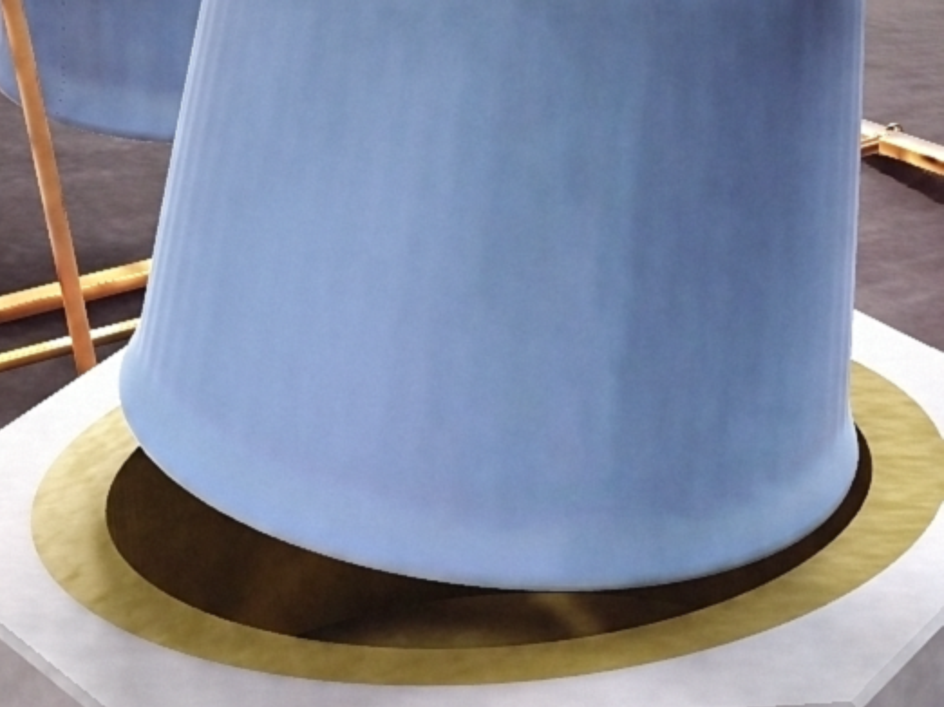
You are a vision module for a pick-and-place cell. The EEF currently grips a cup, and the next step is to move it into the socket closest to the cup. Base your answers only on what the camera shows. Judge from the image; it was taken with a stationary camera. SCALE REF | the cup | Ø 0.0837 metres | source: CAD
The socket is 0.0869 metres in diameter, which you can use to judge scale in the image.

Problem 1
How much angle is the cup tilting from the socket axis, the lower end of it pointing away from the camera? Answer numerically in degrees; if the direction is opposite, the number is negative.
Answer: 3
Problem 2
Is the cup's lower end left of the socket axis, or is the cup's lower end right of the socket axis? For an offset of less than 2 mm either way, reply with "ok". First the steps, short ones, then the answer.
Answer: Lower end at (487, 415), socket at (487, 477)
Gap along the axis ≈ 7.8 mm
Pushed straight in, it lands at (491, 477)
Its miss has a component of 4.7 px right
Scale that way ≈ 8.81 px/mm
Offset = 4.7 / 8.81 = 0.5 mm
So: ok
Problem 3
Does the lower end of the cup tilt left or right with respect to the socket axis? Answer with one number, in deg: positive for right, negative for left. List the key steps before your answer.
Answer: Lower end at (487, 415)
30 mm back along its center line: (516, 171)
If it were straight, that would be at (470, 165)
The difference has a component of 45.1 px right
At about 9.1 px/mm, that's 45.1 / 9.1 = 5.0 mm
Its back end leans asin(5.0 / 30) = 10° that way, so its lower end points left
So: -10
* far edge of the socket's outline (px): (477, 333)
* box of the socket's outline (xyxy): [106, 332, 870, 647]
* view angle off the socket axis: 66°
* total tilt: 10°
